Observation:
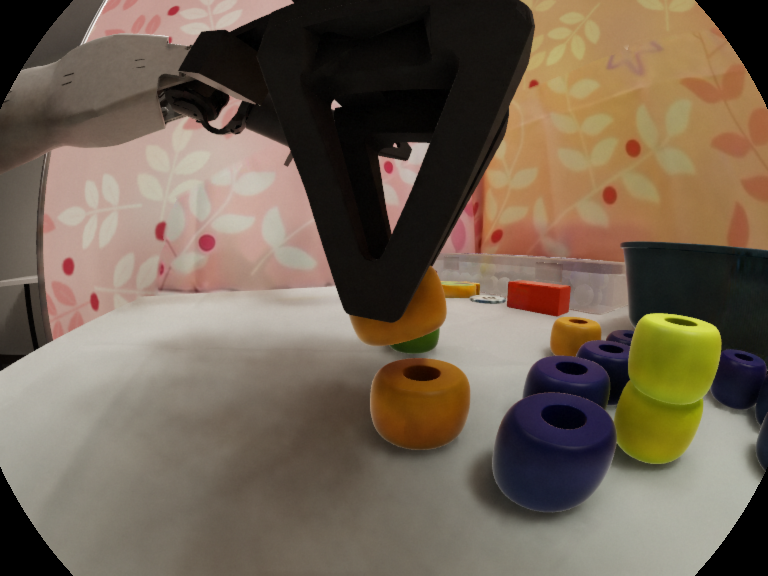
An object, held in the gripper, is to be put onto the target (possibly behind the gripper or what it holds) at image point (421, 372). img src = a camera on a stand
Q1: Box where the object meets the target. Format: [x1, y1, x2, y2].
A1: [320, 220, 540, 440]
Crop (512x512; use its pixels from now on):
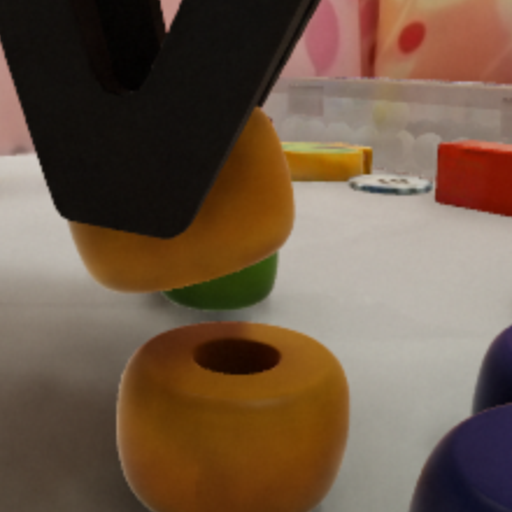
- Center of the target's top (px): (236, 354)
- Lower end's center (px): (196, 264)
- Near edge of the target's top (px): (238, 403)
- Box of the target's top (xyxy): [130, 317, 341, 403]
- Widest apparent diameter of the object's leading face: 202 px
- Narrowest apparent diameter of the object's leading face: 38 px
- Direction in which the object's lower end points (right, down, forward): [0.26, 0.97, 0.02]
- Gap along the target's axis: 9 mm
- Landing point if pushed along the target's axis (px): (195, 326)

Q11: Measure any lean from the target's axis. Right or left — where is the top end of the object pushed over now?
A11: It is pushed over to the left.

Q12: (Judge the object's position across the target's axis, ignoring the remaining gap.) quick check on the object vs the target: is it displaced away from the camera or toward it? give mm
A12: away from the camera, 9 mm

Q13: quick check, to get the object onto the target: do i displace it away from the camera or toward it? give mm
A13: toward the camera, 9 mm

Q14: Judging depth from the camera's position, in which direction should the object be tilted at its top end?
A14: Toward the camera's position
